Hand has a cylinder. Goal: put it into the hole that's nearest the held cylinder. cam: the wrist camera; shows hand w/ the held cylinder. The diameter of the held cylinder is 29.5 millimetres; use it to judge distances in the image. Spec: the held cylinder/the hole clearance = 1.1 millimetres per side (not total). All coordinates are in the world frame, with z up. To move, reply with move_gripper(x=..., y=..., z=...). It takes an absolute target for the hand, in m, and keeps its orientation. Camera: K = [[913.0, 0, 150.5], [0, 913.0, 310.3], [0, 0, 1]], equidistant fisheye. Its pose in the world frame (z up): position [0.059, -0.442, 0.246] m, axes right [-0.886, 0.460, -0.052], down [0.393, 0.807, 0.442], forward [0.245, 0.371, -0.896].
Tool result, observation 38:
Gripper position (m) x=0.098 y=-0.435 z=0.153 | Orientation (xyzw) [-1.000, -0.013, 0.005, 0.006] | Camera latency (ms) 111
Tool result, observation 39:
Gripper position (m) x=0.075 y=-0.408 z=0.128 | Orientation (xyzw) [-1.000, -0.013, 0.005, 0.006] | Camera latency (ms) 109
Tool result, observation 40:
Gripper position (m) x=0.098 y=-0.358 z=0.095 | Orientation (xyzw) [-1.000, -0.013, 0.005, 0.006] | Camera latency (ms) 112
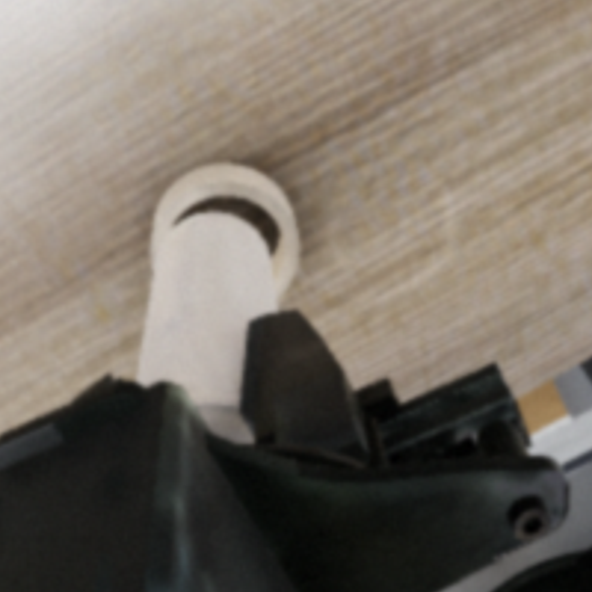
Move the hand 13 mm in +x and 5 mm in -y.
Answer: move_gripper(x=0.111, y=-0.363, z=0.095)
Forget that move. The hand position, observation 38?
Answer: x=0.098 y=-0.435 z=0.153
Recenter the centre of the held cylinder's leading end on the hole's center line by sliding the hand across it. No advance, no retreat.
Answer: move_gripper(x=0.096, y=-0.354, z=0.095)
